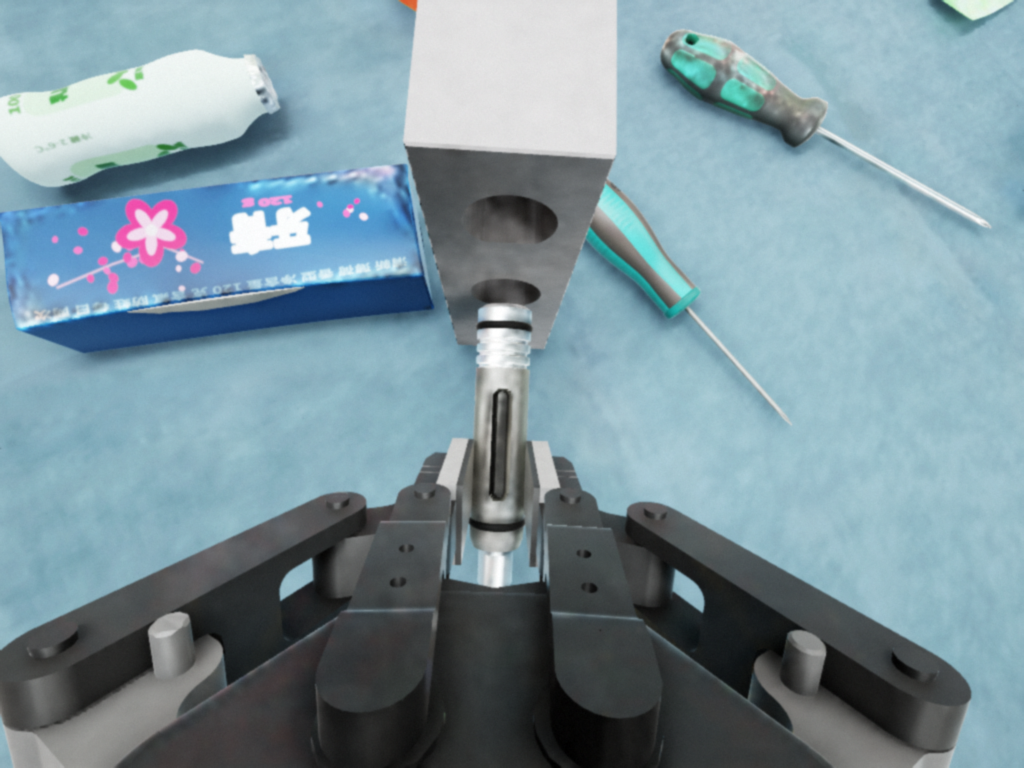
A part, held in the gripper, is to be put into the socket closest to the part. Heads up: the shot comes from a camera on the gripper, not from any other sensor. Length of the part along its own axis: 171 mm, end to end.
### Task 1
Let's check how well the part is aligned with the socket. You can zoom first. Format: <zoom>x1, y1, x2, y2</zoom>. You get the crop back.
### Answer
<zoom>340, 220, 650, 530</zoom>
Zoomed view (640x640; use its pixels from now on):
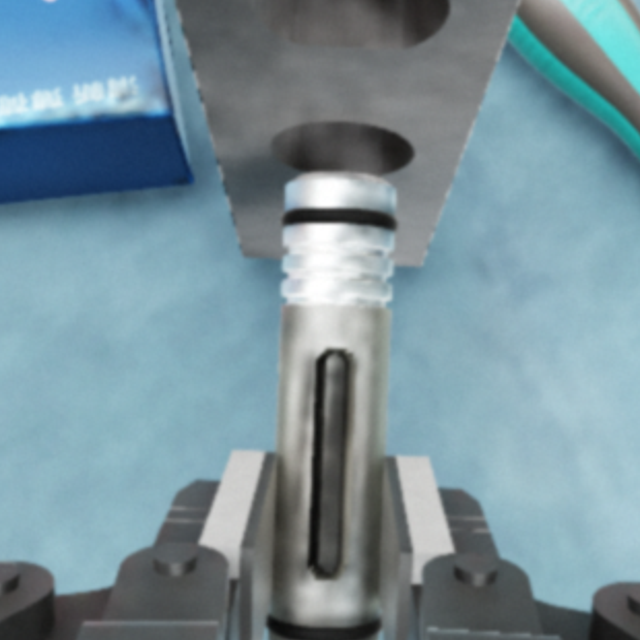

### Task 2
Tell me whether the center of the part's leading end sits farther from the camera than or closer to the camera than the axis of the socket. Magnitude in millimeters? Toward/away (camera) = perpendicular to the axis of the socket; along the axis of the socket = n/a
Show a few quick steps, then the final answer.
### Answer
Leading end at (341, 179), socket at (342, 151)
Gap along the axis ≈ 6.3 mm
Pushed straight in, it lands at (343, 142)
Its miss has a component of 9.5 px closer to the camera
Scale that way ≈ 2.4 px/mm
Offset = 9.5 / 2.4 = 4.0 mm
So: closer, 4.0 mm

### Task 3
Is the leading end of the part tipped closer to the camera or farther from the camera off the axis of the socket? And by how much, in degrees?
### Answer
closer, 11 degrees

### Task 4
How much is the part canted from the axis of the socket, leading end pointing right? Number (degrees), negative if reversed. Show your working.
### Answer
Leading end at (341, 179)
50 mm back along its center line: (328, 497)
If it were straight, that would be at (324, 500)
The difference has a component of 3.8 px right
At about 6.57 px/mm, that's 3.8 / 6.57 = 0.6 mm
Its tail end leans asin(0.6 / 50) = 1° that way, so its leading end points left
So: -1
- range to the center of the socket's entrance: 16.6 cm
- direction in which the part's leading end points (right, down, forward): [0.04, -1.00, 0.02]
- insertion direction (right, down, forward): [0.05, -0.98, 0.20]
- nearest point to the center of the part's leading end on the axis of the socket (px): (340, 188)
